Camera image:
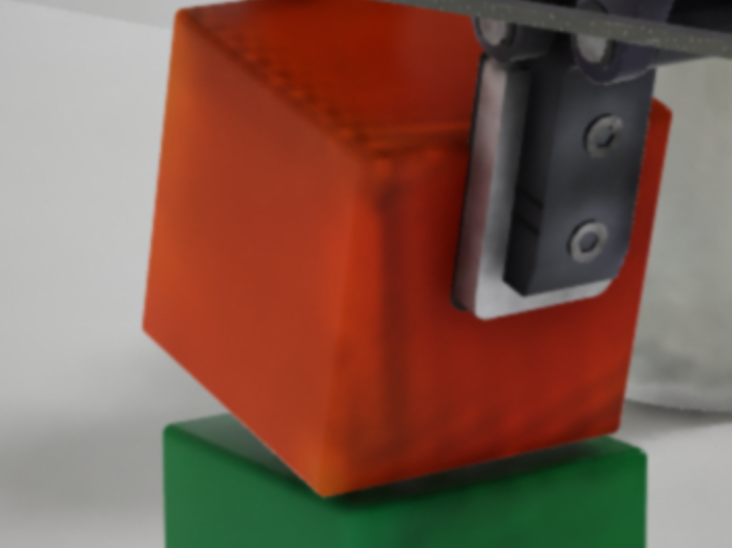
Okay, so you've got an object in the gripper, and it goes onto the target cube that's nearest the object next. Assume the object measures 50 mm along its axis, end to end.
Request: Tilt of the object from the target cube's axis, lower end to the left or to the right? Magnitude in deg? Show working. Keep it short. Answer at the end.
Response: Lower end at (378, 383)
50 mm back along its center line: (422, 57)
If it were straight, that would be at (375, 29)
The difference has a component of 46.8 px to the right
At about 7.42 px/mm, that's 46.8 / 7.42 = 6.3 mm
Its top leans asin(6.3 / 50) = 7° that way, so its lower end points to the left
Answer: 7° left
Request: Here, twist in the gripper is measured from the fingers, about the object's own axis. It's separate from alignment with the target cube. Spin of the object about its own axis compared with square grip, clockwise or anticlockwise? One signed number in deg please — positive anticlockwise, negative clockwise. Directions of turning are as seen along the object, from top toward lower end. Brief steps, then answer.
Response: Across its lower end, its midline runs from (226, 414) to (523, 354)
Square in the fingers, that would run from (226, 414) to (523, 354)
So it's rolled about 0°
Answer: 0
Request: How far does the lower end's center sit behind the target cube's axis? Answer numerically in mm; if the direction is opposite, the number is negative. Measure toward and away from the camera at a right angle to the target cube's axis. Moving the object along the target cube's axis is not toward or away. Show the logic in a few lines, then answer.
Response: Lower end at (378, 383), target cube at (402, 435)
Gap along the axis ≈ 7.4 mm
Pushed straight on, it lands at (378, 434)
Its miss has a component of 1.6 px away from the viewer
Scale that way ≈ 2.04 px/mm
Offset = 1.6 / 2.04 = 0.8 mm
Answer: 0.8
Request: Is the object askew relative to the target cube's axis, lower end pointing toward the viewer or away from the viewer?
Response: Away
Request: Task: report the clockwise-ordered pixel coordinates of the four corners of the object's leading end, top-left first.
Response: (137, 331), (429, 277), (622, 435), (320, 502)
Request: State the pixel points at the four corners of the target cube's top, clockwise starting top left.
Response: (156, 422), (443, 368), (653, 448), (355, 511)
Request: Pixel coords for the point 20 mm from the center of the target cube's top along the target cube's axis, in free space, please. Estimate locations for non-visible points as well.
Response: (401, 296)
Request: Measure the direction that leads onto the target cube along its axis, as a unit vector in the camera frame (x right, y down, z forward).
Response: [0.00, 0.97, 0.24]
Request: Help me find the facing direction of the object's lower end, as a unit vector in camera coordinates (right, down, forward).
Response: [-0.13, 0.89, 0.44]
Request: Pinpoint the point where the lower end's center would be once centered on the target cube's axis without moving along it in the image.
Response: (401, 384)
